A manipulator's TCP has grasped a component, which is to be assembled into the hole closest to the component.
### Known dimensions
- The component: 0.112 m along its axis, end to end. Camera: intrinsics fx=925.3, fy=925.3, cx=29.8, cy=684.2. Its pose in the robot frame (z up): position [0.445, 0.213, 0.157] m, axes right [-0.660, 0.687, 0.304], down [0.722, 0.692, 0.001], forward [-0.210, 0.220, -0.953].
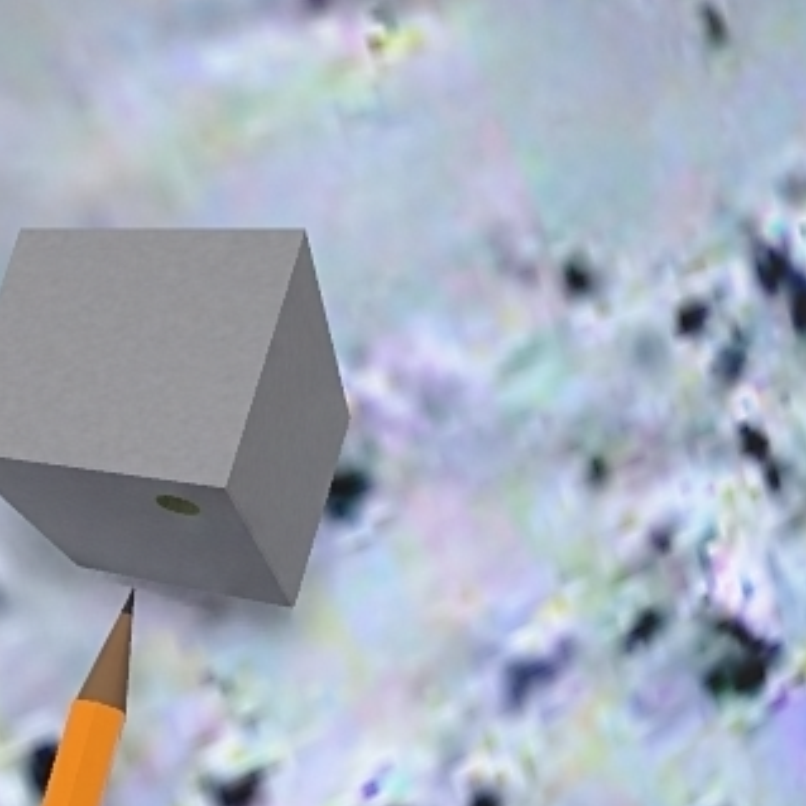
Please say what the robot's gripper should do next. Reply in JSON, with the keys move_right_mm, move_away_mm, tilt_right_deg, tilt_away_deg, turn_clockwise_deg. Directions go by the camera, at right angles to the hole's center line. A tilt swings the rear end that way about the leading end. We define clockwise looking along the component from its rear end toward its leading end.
{"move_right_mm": 2.2, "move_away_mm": -4.8, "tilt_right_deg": -2, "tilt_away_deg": 5, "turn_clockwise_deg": 0}
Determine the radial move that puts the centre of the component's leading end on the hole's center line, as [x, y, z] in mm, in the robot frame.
[-0.1, 0.2, 5.3]
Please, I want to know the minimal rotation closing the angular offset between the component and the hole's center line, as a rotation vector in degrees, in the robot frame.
[-2, 5, 0]
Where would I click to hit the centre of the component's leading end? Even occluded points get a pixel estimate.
(134, 587)
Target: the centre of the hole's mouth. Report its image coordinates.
(177, 505)
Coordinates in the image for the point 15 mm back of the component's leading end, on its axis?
(103, 694)
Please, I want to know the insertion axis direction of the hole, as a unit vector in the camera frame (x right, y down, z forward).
[0.31, -0.95, 0.10]
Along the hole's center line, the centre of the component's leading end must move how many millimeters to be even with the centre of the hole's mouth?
10.7 mm
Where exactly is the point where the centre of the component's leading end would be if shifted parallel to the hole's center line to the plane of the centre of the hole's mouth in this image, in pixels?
(157, 511)
